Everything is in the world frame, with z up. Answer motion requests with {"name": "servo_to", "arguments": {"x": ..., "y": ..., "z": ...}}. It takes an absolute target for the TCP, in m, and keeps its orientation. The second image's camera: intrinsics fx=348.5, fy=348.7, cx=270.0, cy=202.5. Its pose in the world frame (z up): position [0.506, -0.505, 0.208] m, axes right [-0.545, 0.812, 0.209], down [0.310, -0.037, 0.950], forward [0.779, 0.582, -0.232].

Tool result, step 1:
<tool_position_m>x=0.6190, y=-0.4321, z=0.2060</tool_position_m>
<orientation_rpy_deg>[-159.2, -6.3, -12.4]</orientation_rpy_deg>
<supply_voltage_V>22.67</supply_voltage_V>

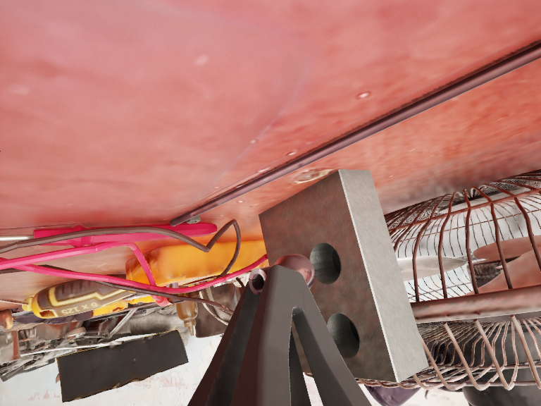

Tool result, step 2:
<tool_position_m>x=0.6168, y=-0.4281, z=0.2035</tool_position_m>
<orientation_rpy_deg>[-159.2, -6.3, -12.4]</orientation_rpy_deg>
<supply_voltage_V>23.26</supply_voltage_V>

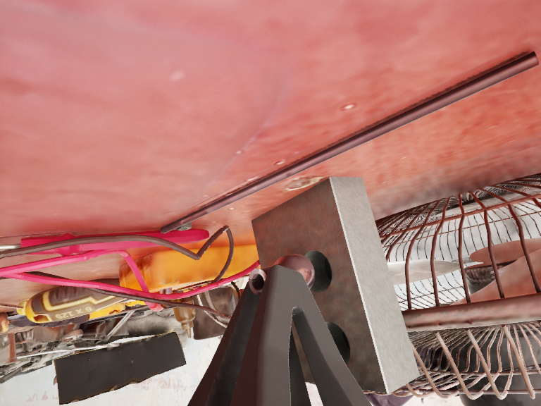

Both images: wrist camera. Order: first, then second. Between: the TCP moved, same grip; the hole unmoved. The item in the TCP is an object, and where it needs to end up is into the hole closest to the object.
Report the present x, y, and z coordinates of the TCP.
x=0.6168, y=-0.4281, z=0.2035
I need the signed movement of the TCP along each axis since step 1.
x=-0.0022, y=0.0040, z=-0.0025
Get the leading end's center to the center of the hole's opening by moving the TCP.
{"name": "servo_to", "arguments": {"x": 0.6186, "y": -0.4186, "z": 0.2042}}
